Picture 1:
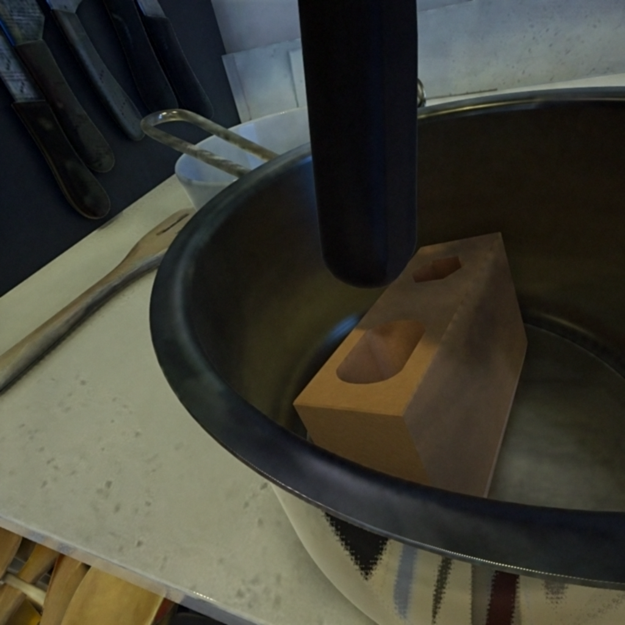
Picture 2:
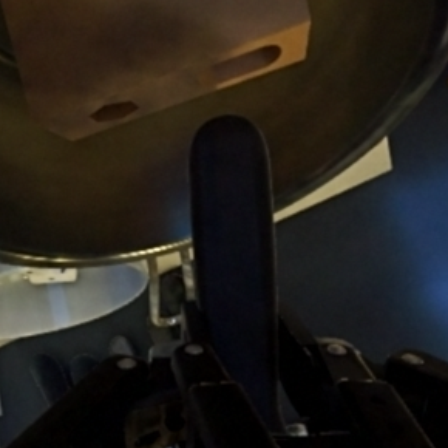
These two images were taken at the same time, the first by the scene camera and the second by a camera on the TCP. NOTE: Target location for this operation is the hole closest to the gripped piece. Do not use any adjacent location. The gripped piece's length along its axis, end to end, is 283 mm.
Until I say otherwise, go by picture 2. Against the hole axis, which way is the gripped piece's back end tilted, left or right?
left
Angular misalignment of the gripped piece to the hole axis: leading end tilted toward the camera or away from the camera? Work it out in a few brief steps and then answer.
If it were straight, the gripped piece would be seen about 76° from end-on
It's seen about 62° from end-on
Its back end leans 76 - 62 = 14° toward the camera, so its leading end points away from the camera
Final answer: away
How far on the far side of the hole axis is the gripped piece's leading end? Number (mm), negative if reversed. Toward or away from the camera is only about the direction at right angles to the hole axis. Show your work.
Picture 2: leading end at x=224, y=119, hole at x=239, y=66
Picture 1: leading end at x=372, y=285, hole at x=381, y=349
Let g be the gap along the axis, d the offset away from picture 2's camera, and s the offset to the right in picture 2
s ≈ -9.6 mm
In picture 2 it looks 15.6 mm out along the axis: 0.94 g + 0.33 d + 0.01 s = 15.6
In picture 1 it looks 4.6 mm across the axis (right is positive): -0.78 d - 0.62 s = 4.6
Solving: g = 16.1 mm, d = 1.7 mm
Final answer: 1.7
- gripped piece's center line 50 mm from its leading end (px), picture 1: x=359, y=92
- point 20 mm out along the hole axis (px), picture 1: x=356, y=289
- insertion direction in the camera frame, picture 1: [0.40, 0.85, 0.36]
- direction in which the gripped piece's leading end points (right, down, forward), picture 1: [0.12, 0.90, 0.41]
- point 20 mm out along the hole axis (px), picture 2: x=252, y=120
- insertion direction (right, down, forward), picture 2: [-0.25, -0.97, -0.05]
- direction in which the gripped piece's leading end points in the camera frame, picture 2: [-0.04, -0.99, 0.15]
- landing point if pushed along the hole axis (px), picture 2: x=214, y=77
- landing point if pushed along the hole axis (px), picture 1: x=389, y=330
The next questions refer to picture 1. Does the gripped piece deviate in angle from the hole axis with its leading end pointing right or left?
left
